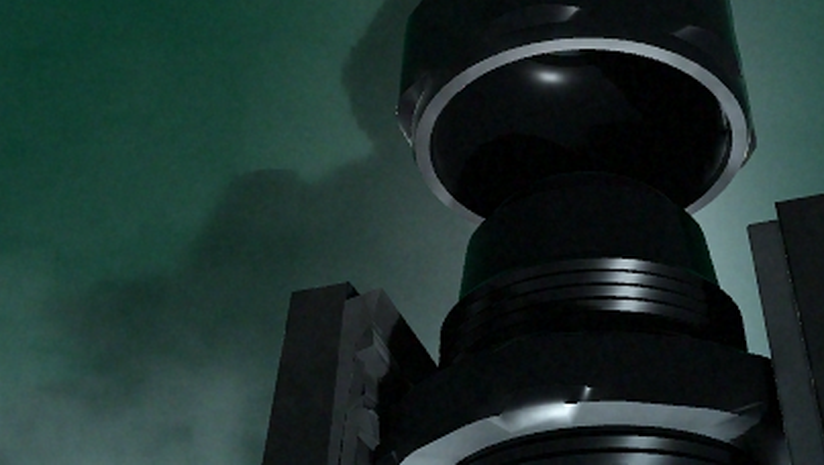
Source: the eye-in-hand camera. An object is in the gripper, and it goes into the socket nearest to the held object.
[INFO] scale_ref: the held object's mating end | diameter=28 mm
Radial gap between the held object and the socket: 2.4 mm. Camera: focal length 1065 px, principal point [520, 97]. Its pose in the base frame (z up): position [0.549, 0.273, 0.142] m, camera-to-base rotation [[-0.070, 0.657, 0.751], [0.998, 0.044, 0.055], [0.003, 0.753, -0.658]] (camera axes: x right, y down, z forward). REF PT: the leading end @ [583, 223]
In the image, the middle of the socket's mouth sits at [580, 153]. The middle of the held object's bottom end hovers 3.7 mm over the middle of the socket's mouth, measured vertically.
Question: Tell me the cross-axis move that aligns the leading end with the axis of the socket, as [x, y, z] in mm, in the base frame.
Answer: [-8.4, -1.2, 0.0]
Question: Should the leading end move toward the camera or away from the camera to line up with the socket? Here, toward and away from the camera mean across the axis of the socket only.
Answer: toward
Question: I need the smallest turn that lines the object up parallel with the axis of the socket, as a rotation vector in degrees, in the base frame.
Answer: [1, 0, 0]
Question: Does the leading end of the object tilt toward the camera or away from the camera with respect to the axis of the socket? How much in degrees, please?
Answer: toward, 0.1 degrees
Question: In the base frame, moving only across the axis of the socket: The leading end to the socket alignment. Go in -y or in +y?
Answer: -y
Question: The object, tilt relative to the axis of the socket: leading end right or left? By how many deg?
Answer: left, 0.6 degrees
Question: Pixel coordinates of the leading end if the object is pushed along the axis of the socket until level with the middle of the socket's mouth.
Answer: [582, 197]
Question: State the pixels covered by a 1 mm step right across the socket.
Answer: 8.9
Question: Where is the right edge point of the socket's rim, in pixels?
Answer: [728, 146]
